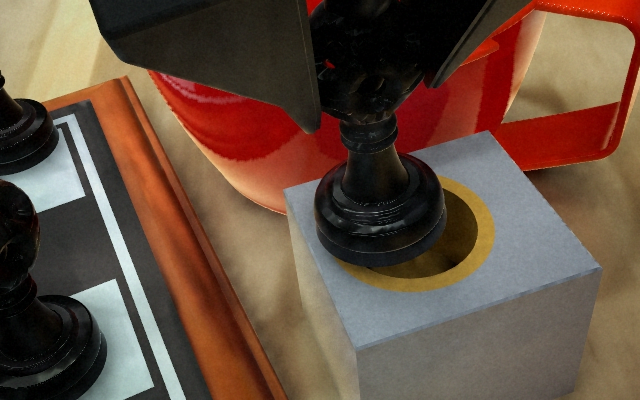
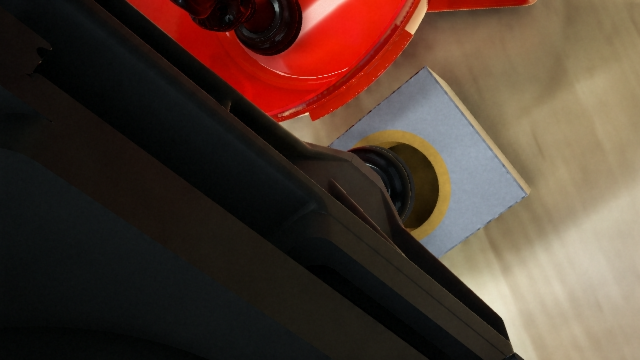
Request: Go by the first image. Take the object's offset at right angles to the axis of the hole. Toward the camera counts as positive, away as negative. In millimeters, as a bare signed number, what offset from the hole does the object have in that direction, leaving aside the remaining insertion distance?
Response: -1.0
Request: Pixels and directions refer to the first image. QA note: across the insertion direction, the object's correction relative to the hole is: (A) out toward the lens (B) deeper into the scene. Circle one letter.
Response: A
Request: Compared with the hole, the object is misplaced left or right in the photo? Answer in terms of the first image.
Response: Left
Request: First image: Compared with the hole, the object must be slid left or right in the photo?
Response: Right
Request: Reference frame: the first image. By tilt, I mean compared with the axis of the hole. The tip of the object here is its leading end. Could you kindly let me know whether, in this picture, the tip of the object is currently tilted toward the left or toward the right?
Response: The tip is tilted toward the right.
